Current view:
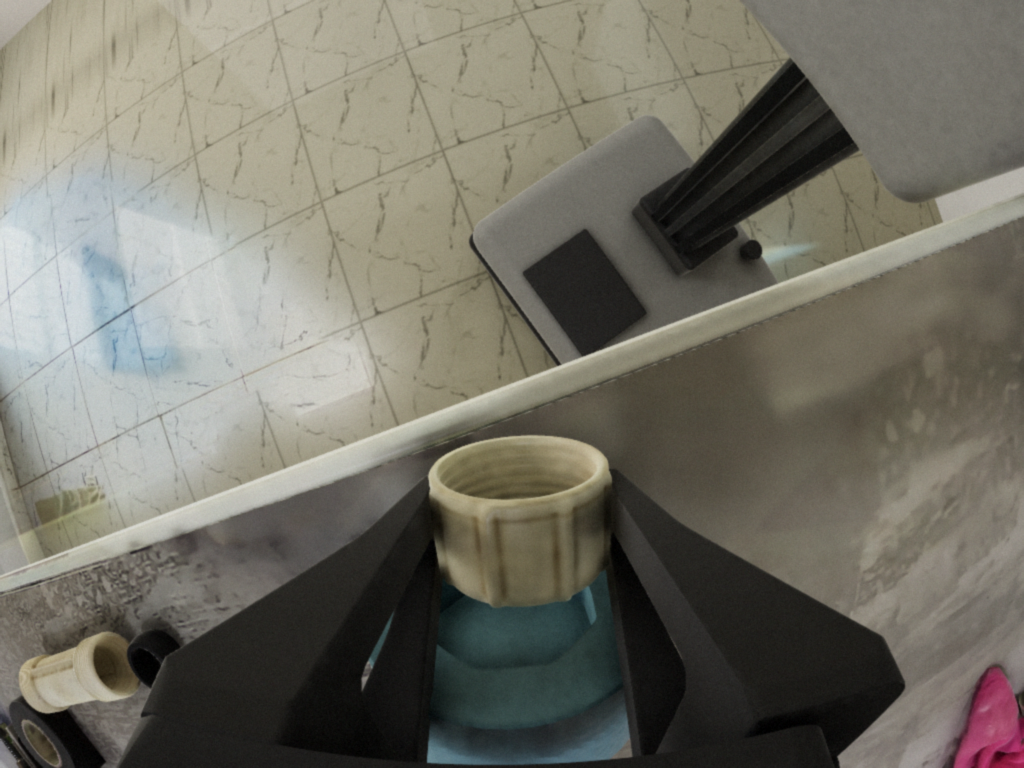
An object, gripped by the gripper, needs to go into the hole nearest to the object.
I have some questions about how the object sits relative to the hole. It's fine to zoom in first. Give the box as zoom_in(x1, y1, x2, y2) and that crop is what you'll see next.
zoom_in(340, 388, 720, 768)
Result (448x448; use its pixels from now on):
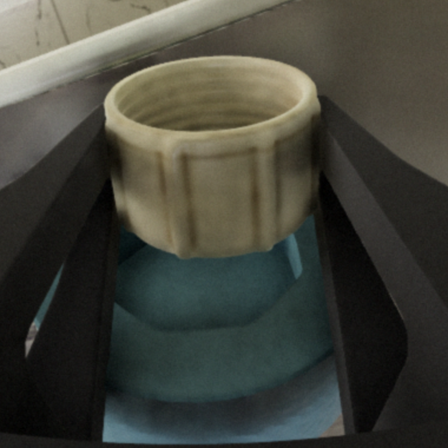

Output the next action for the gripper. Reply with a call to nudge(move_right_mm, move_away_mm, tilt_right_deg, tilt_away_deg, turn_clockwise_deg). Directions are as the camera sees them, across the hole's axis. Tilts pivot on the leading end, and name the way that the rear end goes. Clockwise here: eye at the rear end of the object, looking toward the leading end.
nudge(-4.7, 0.8, 0, -7, 0)

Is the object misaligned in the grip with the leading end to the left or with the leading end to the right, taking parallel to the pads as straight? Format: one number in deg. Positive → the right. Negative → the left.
1
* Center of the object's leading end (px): [218, 207]
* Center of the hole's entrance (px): [198, 255]
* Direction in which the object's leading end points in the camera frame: [0.07, 0.97, 0.22]
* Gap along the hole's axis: 13 mm
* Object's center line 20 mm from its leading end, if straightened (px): [211, 120]
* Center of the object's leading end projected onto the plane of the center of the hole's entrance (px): [221, 255]
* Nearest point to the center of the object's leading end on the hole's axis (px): [193, 206]
